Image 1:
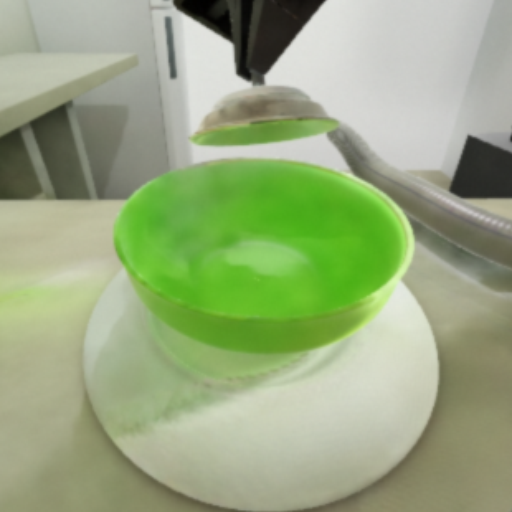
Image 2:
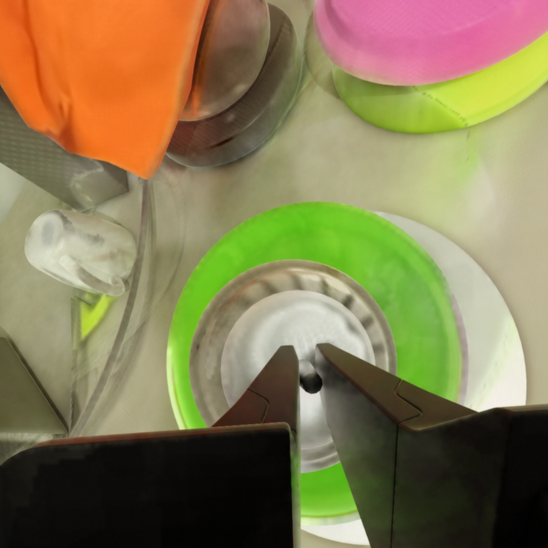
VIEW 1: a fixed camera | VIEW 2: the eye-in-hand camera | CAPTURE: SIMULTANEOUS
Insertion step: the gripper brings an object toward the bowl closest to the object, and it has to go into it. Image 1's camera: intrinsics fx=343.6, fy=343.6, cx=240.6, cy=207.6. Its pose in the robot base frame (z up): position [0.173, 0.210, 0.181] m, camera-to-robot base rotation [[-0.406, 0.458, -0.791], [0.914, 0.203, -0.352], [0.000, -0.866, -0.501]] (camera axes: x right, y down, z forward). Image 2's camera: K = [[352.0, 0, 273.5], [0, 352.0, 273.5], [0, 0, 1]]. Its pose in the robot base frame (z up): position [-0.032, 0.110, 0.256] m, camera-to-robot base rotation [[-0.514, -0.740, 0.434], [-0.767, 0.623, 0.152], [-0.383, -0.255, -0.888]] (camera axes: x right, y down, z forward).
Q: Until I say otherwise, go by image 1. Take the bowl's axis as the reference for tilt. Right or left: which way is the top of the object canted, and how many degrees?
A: Left, 7 degrees
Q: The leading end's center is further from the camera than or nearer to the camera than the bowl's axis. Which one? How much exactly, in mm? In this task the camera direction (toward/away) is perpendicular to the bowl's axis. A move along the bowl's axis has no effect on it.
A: 17.7 mm further
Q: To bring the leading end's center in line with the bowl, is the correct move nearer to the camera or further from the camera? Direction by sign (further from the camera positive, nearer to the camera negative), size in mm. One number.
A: -17.7
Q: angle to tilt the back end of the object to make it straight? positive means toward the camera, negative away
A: +26°
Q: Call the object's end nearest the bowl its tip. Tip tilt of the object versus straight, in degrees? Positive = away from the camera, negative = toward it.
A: -26°
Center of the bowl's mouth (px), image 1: (261, 211)
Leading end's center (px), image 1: (263, 135)
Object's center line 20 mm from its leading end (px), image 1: (259, 99)
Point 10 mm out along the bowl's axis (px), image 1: (261, 195)
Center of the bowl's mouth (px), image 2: (291, 344)
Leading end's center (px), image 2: (294, 362)
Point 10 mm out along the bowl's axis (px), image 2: (284, 342)
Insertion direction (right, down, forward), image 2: [0.38, 0.25, 0.89]
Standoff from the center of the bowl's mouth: 38.1 mm
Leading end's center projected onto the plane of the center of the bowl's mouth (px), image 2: (319, 364)
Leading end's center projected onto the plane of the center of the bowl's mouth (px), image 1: (261, 196)
